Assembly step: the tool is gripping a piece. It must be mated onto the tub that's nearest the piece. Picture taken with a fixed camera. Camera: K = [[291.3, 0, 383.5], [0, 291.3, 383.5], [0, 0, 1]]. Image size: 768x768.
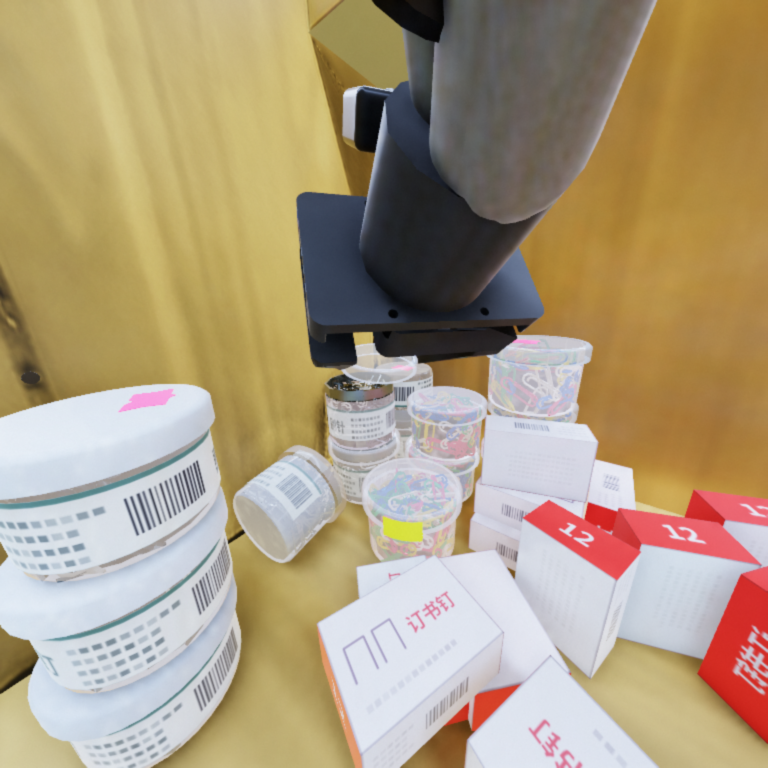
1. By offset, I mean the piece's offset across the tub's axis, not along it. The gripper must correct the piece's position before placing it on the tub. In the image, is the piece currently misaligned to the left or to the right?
To the right
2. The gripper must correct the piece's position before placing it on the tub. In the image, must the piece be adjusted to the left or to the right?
To the left
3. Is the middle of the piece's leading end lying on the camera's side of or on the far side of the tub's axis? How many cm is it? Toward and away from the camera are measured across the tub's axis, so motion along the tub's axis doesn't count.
Can't tell exactly from this view: probably between 0.20 cm to the camera's side and 1.00 cm to the far side. A closer look or another angle would help.
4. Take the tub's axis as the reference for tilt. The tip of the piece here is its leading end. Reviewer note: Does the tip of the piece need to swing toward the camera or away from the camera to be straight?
The tip needs to swing 10° toward the camera.
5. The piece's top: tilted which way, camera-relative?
Toward the camera.
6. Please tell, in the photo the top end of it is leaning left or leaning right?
right
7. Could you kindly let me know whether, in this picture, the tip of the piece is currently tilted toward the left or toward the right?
The tip is tilted toward the left.
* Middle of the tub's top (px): (359, 380)
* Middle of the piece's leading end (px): (379, 366)
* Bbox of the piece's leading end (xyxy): [341, 353, 416, 383]
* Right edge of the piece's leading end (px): (416, 367)
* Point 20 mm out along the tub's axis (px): (357, 353)
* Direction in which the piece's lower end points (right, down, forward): [-0.04, 0.89, 0.45]
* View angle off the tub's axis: 74°
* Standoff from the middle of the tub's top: 0.77 cm
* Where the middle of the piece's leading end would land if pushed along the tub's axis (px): (379, 376)
